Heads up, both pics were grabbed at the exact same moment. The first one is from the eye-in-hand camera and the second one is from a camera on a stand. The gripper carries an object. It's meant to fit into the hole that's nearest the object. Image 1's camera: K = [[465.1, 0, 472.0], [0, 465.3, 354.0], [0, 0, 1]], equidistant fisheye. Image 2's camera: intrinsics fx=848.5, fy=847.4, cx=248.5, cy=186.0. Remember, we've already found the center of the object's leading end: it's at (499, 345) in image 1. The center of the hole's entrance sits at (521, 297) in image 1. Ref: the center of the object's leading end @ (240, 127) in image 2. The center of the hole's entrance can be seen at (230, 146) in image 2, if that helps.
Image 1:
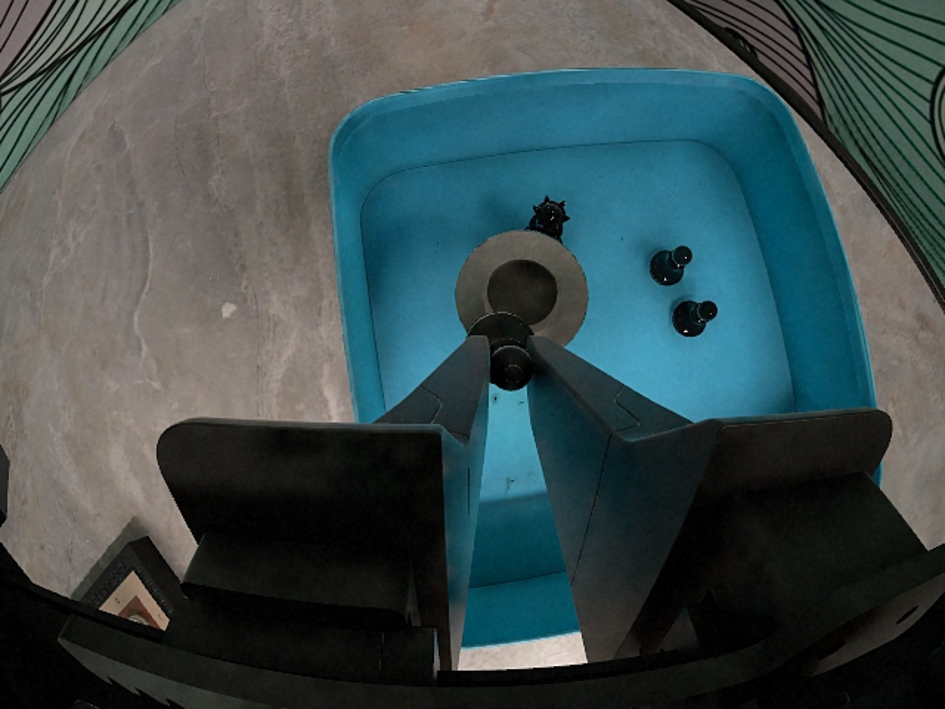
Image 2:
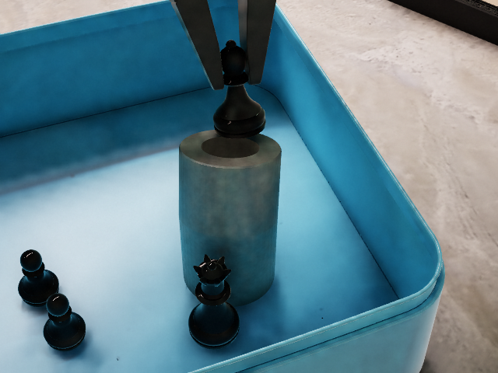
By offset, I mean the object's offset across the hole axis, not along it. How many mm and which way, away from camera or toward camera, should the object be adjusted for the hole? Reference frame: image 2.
14.1 mm toward the camera.
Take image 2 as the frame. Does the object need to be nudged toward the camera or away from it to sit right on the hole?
Toward it
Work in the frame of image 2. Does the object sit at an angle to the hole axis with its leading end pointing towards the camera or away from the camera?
Away
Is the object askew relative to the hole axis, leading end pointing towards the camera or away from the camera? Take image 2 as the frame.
Away
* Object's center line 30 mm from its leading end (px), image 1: (511, 370)
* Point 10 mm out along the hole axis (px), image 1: (521, 303)
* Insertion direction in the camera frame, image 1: [0.12, -0.27, 0.96]
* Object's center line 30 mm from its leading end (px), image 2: (231, 53)
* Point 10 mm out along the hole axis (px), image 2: (231, 121)
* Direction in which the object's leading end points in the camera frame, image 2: [0.10, 0.86, 0.50]
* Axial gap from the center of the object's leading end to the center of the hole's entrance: 2.3 mm
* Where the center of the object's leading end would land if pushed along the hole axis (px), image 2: (240, 133)
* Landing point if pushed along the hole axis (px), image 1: (499, 343)
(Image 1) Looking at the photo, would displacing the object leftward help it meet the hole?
No
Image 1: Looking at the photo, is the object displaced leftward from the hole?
Yes
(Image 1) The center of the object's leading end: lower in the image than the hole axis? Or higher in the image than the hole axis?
Lower
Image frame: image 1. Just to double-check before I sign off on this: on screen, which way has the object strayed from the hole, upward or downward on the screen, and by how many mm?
Downward, 13.3 mm
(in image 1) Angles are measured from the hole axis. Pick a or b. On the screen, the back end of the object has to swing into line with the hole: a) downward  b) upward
a
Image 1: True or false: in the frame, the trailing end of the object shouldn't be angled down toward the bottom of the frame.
False
